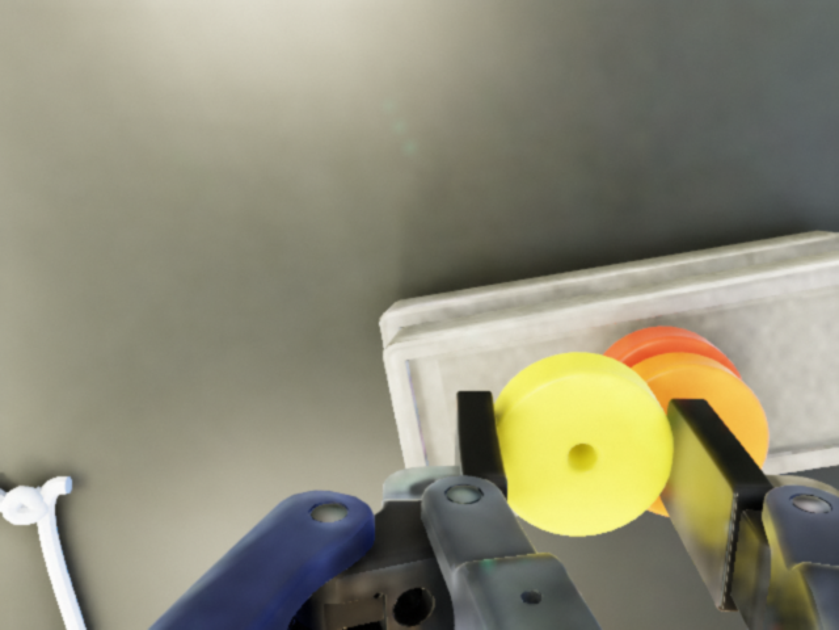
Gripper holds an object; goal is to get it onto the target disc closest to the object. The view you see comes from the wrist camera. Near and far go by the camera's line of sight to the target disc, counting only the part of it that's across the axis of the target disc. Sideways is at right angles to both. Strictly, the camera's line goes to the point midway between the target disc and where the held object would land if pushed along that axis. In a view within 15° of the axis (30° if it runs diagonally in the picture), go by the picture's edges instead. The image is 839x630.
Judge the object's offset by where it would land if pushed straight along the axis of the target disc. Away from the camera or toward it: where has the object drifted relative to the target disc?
Toward it
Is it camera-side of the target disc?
Yes.
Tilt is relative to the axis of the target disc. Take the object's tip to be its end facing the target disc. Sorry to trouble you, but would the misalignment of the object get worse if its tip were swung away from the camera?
No
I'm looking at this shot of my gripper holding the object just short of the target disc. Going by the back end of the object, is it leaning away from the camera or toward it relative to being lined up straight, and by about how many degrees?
Away from the camera, 6°
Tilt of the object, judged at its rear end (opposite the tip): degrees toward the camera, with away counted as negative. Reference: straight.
-6°
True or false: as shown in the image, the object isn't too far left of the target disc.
False
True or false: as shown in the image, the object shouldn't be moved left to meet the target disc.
True
